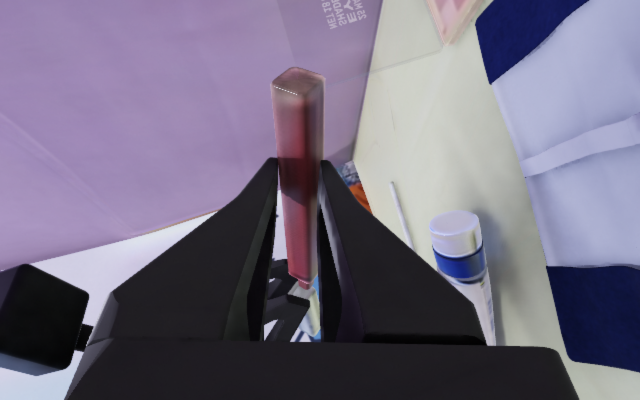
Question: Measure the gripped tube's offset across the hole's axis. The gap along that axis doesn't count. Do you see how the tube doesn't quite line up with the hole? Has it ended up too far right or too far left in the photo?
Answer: It's ended up too far right.

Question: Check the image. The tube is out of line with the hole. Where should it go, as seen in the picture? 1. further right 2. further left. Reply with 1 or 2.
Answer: 2

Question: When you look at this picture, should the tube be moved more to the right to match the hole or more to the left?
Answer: left

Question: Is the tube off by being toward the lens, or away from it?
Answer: Toward the lens, 5.1 mm.

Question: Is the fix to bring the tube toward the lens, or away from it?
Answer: Away from the lens, 5.1 mm.

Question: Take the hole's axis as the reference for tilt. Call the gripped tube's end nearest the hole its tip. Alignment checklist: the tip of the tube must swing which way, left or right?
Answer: right
